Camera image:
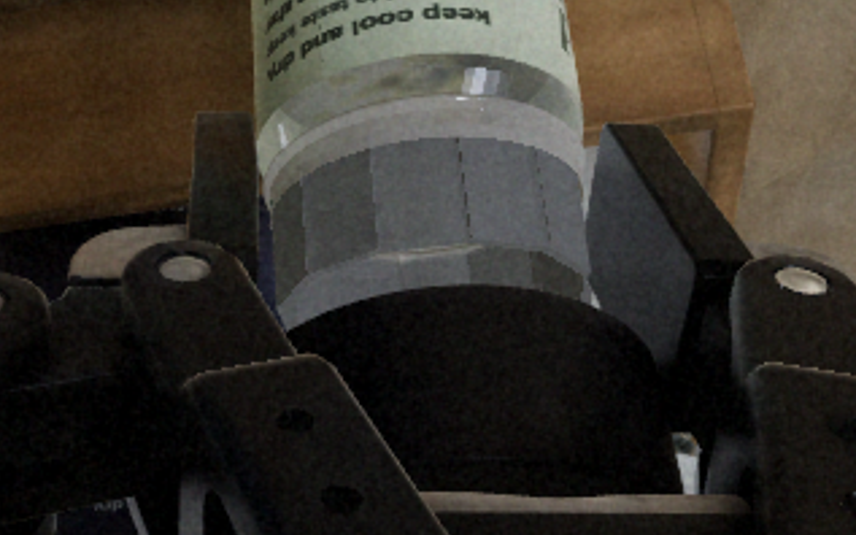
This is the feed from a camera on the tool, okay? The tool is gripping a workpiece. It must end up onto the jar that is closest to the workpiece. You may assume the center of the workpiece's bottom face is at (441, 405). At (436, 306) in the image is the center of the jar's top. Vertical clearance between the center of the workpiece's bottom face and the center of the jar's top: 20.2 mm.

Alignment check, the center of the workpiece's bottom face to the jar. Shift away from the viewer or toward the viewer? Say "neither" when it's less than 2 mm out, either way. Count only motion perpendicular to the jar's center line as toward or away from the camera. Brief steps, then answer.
Leading end at (441, 405), jar at (436, 306)
Gap along the axis ≈ 20.2 mm
Pushed straight on, it lands at (423, 245)
Its miss has a component of 62.2 px toward the viewer
Scale that way ≈ 3.06 px/mm
Offset = 62.2 / 3.06 = 20.3 mm
Answer: away
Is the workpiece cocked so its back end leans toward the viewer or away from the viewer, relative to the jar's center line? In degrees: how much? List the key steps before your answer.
Leading end at (441, 405)
10 mm back along its center line: (450, 486)
If it were straight, that would be at (451, 492)
The difference has a component of 4.7 px toward the viewer
At about 2.3 px/mm, that's 4.7 / 2.3 = 2.0 mm
Its back end leans asin(2.0 / 10) = 12° that way, so its leading end points away from the viewer
Answer: 12 degrees toward
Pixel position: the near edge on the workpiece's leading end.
(427, 284)
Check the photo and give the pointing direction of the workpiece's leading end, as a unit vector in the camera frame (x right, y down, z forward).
[-0.02, -0.76, 0.65]
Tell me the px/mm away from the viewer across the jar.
2.8
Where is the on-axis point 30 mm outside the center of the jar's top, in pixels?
(462, 531)
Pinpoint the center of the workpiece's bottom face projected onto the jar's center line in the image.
(453, 453)
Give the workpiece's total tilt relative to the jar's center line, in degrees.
12
